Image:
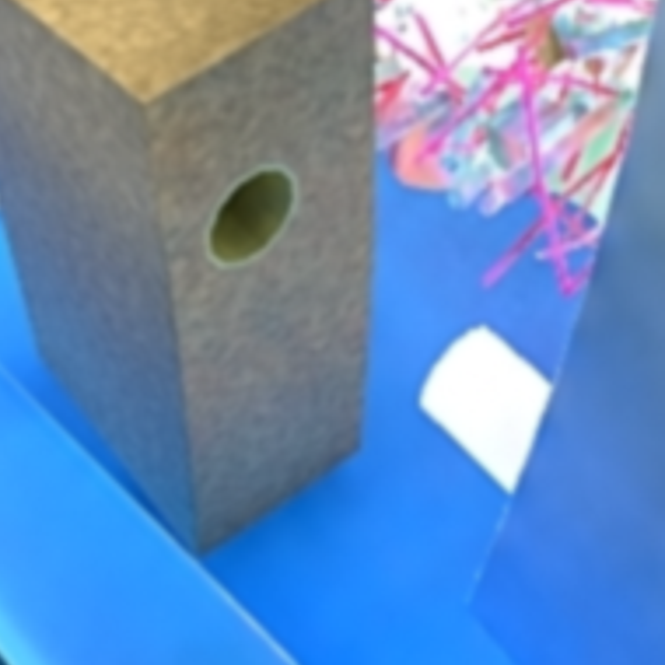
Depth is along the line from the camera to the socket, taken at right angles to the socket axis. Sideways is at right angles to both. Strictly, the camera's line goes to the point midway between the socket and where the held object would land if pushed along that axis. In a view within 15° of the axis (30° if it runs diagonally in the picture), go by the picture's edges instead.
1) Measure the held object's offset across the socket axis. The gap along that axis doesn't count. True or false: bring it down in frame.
True
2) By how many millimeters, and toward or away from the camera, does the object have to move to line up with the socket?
2.6 mm away from the camera.
